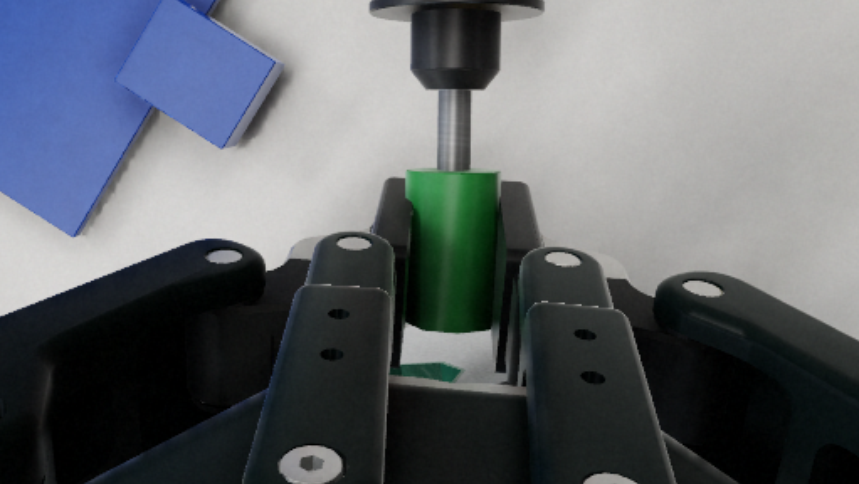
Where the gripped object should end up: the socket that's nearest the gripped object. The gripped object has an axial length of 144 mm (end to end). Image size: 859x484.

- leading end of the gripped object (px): (451, 322)
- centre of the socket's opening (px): (404, 379)
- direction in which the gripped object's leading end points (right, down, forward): [-0.01, 1.00, 0.08]
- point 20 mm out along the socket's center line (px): (388, 275)
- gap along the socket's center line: 10.5 mm
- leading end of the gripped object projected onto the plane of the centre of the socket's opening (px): (459, 378)
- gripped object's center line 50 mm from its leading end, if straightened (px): (409, 50)
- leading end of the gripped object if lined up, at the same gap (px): (396, 325)

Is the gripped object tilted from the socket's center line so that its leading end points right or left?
left

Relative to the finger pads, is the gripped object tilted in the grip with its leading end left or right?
right

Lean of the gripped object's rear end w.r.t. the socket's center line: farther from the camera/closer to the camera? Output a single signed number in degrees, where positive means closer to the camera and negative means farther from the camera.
1.0

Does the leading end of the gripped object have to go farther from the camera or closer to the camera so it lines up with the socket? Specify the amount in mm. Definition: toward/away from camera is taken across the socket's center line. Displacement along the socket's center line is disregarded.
farther, 4.6 mm

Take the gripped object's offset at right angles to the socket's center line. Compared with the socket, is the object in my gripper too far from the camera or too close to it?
It's too close to the camera.
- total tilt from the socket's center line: 9.4°
